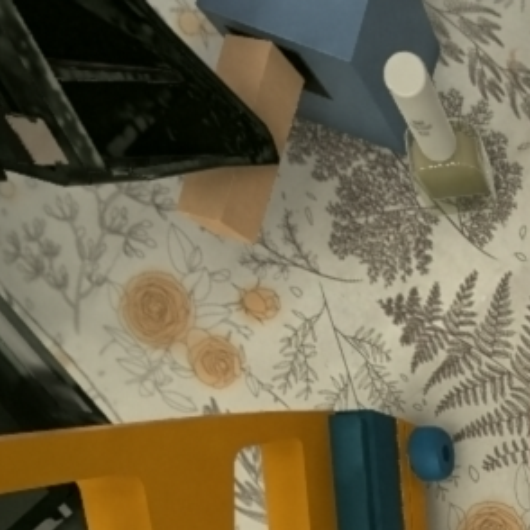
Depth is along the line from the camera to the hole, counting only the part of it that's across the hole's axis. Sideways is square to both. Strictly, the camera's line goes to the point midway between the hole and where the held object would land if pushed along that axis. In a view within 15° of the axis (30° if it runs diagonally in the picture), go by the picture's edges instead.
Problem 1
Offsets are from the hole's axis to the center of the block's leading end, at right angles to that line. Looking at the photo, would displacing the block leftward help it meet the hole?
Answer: No
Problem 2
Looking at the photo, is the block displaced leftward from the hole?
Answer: Yes
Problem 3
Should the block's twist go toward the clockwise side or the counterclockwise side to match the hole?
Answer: clockwise
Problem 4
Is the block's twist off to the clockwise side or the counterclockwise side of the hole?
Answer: counterclockwise
